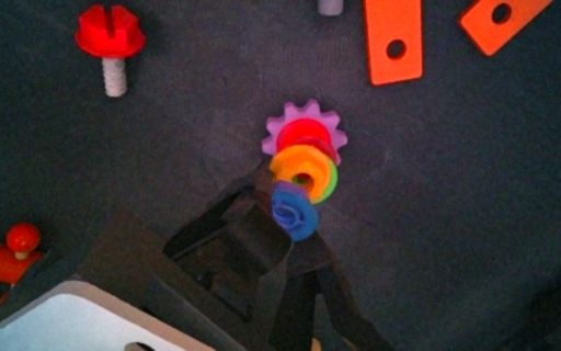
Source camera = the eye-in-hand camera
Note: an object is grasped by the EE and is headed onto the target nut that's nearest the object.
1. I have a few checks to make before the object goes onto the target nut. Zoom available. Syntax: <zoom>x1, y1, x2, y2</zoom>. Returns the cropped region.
<zoom>200, 130, 360, 290</zoom>
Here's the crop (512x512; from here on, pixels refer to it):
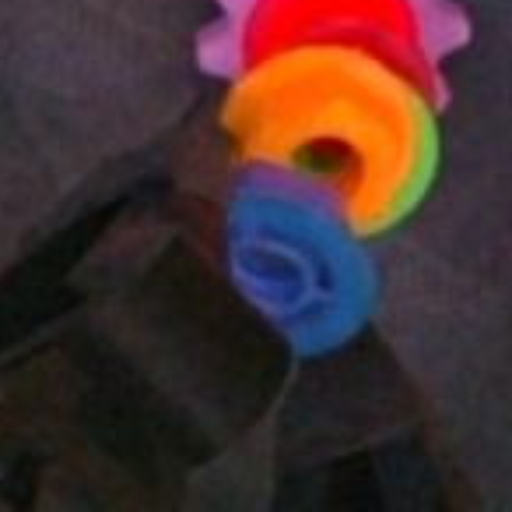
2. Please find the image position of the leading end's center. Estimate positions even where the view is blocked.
(275, 224)
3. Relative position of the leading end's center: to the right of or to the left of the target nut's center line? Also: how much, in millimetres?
9.3 mm left
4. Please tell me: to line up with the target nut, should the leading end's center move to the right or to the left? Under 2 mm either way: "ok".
Right
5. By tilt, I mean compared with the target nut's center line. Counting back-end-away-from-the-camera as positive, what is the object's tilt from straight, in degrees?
9 degrees
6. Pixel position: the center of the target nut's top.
(325, 173)
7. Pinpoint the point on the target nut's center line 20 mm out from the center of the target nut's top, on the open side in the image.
(340, 239)
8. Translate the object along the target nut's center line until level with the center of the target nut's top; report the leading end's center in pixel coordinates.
(270, 194)
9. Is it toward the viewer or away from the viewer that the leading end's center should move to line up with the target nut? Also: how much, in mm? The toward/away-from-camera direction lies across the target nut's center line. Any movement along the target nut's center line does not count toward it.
1.9 mm toward
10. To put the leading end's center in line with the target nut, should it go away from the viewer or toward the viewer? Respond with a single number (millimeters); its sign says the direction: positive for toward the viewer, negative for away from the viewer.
1.9
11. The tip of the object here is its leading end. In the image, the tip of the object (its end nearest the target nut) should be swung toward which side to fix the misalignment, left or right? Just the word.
left
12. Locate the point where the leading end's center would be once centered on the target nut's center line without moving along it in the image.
(331, 203)
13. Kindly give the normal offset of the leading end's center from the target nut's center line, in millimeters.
9.5
